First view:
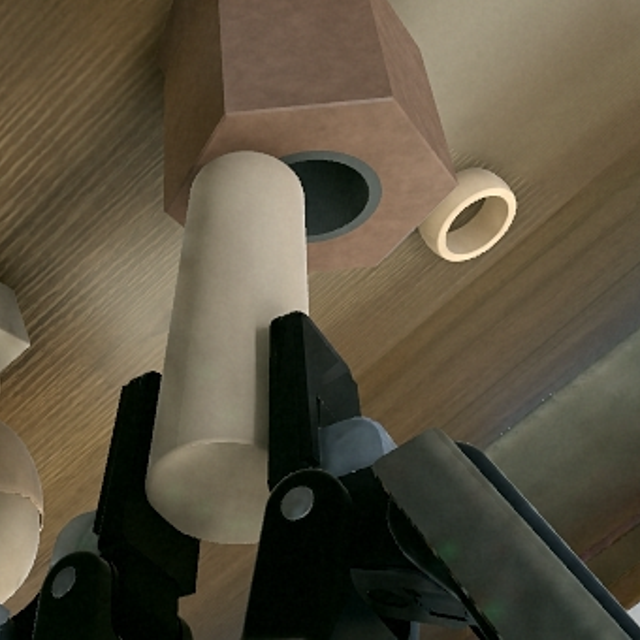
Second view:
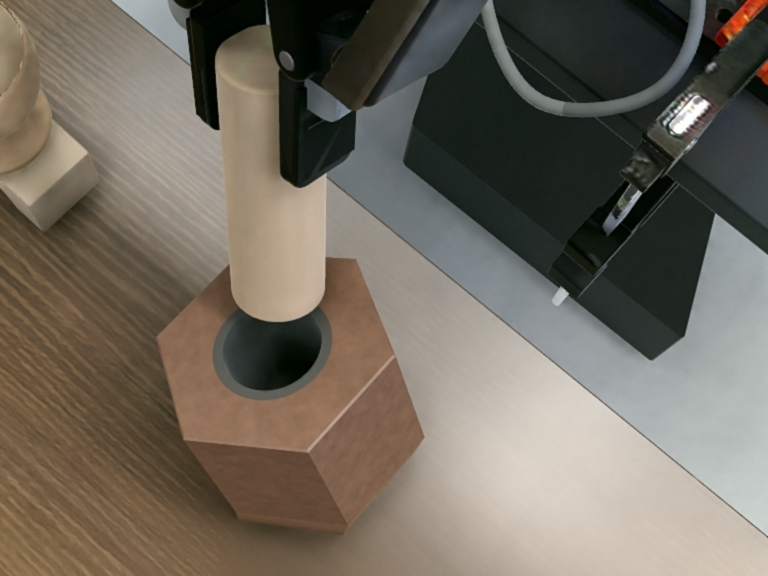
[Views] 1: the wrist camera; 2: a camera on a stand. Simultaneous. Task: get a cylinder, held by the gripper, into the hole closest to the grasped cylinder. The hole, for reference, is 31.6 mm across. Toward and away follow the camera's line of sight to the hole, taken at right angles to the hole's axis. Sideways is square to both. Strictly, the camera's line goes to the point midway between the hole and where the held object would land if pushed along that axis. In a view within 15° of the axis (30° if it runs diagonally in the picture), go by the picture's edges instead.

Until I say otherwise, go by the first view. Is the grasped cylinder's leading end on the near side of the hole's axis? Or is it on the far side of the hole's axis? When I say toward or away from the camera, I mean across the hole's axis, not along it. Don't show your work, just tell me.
Near side

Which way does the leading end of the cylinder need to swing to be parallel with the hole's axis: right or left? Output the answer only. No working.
Left

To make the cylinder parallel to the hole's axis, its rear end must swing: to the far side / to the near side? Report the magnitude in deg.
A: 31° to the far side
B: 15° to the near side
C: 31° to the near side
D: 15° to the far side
D

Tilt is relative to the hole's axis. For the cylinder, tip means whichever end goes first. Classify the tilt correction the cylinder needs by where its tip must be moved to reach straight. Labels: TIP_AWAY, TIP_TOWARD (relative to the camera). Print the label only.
TIP_TOWARD

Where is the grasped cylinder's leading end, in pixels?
(246, 197)

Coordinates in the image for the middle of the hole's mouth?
(309, 200)

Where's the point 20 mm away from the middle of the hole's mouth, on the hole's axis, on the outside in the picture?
(318, 260)

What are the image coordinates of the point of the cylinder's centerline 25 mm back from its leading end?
(243, 258)

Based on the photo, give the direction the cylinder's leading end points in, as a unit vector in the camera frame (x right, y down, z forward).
[0.06, -0.60, 0.79]

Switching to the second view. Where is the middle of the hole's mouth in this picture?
(272, 345)

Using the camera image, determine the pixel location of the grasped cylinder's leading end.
(278, 288)

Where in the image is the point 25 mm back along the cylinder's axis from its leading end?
(276, 232)

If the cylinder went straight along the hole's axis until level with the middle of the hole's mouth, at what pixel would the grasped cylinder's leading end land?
(281, 295)

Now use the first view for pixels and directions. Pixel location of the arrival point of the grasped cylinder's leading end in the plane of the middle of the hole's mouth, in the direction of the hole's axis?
(245, 186)

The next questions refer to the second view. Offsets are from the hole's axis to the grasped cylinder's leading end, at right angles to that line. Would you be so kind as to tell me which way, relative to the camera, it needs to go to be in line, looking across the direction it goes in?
Toward the camera

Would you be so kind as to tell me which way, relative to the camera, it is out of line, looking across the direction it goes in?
Away from the camera
